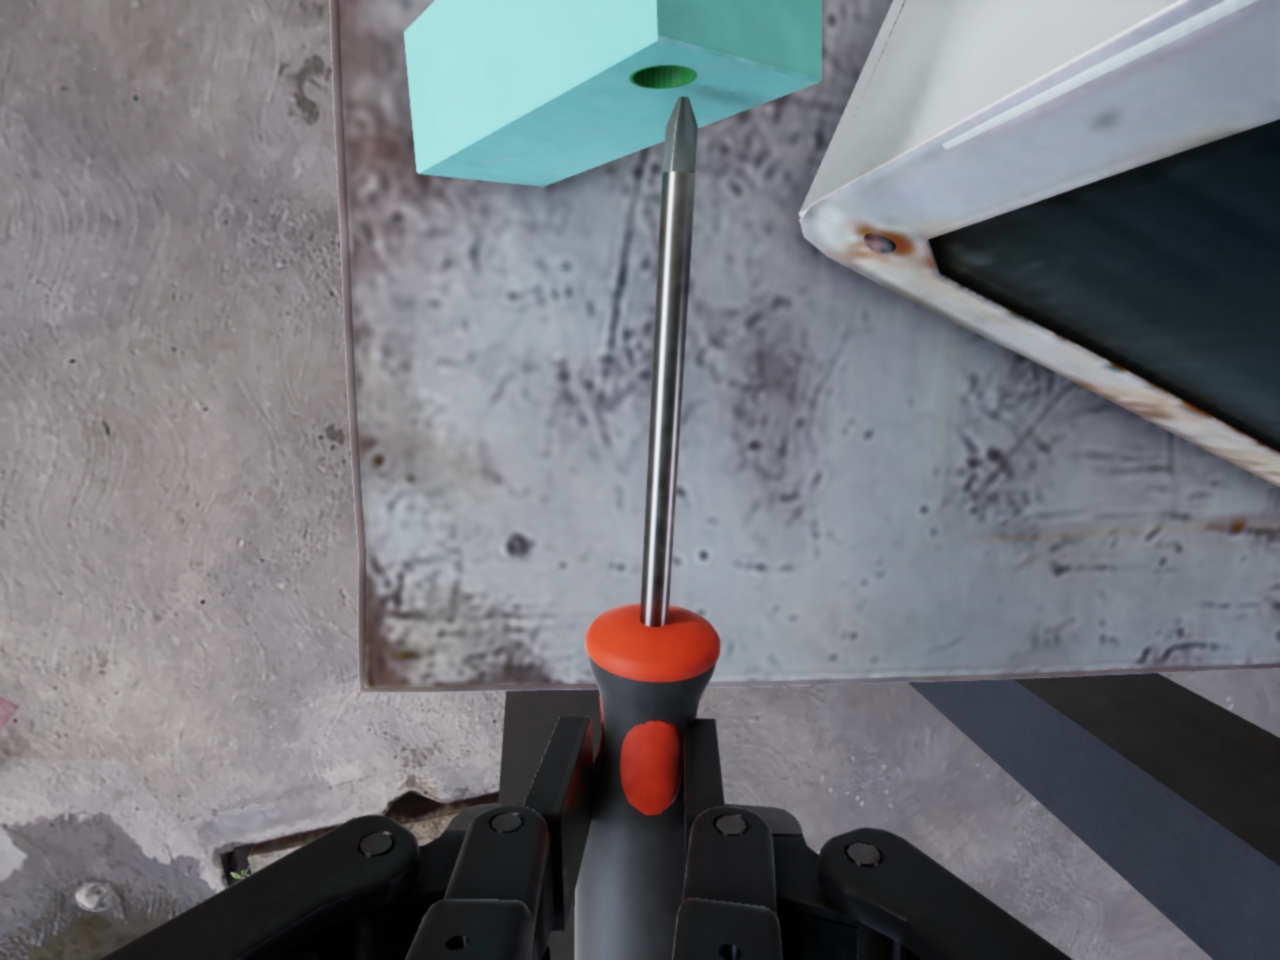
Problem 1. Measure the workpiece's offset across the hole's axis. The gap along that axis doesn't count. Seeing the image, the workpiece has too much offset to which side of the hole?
The right
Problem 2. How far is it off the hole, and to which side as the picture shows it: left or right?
3.3 mm to the right
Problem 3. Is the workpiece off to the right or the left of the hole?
It's off to the right.
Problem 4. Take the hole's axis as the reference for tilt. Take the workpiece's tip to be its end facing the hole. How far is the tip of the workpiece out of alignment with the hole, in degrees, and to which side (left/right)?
5 degrees, right
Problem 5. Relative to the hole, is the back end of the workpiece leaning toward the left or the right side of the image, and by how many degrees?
Toward the left side, 5 degrees
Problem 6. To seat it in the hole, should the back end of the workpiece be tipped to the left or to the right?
right
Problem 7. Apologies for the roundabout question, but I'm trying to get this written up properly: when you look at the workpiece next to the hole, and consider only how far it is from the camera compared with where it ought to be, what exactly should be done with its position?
Move it closer to the camera
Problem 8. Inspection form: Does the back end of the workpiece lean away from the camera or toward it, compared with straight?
The back end leans 4° away from the camera.
